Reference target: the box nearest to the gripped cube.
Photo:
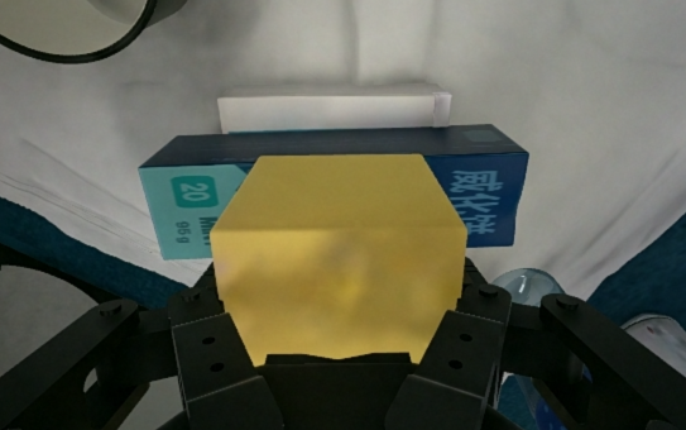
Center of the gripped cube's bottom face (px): (341, 227)
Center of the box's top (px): (336, 209)
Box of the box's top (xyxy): [135, 152, 531, 261]
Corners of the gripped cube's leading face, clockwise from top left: (258, 154), (421, 153), (412, 289), (271, 291)
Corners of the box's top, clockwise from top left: (135, 167), (531, 152), (514, 247), (162, 261)
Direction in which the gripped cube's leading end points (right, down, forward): [-0.01, -0.37, 0.93]
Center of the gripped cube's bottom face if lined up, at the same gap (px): (336, 228)
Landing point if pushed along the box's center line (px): (341, 209)
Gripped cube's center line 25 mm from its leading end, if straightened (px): (342, 258)
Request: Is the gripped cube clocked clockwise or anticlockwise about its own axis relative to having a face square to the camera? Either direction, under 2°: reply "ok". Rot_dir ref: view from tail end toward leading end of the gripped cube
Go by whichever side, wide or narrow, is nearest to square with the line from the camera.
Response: ok
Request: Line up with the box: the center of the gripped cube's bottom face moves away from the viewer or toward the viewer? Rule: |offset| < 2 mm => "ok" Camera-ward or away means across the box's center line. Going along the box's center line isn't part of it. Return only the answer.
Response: ok
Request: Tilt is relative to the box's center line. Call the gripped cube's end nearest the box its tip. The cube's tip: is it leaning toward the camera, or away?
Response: away
